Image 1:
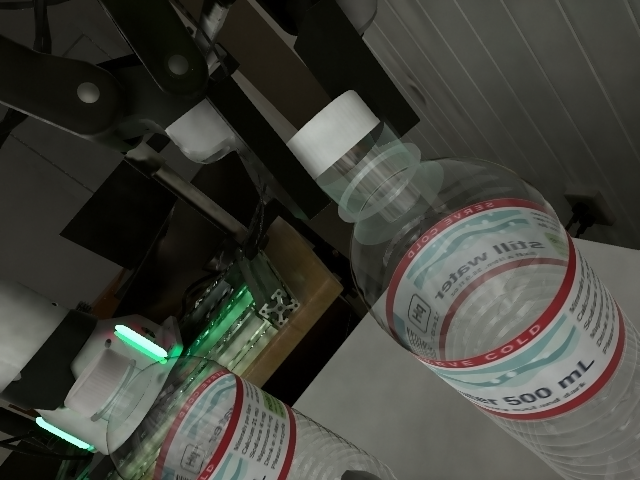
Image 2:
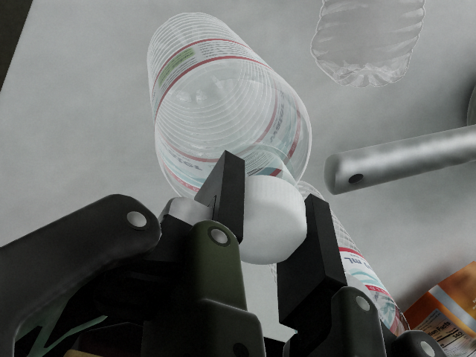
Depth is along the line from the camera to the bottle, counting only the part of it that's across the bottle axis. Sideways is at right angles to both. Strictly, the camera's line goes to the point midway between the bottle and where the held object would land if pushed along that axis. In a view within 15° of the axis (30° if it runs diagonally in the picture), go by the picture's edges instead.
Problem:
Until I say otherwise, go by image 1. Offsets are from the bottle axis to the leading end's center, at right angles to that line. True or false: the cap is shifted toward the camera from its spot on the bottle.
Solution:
False
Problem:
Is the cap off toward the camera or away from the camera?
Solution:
away from the camera
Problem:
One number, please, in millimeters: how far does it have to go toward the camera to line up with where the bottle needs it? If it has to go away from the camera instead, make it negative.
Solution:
+2.5 mm
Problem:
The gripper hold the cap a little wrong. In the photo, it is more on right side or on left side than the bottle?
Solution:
Left side
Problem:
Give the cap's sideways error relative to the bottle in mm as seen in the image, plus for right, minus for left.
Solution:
-2.2 mm
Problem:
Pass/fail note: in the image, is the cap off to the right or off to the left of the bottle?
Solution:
Off to the left
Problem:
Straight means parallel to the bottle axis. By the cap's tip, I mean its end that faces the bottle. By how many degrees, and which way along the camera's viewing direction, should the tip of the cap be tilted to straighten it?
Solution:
15° away from the camera
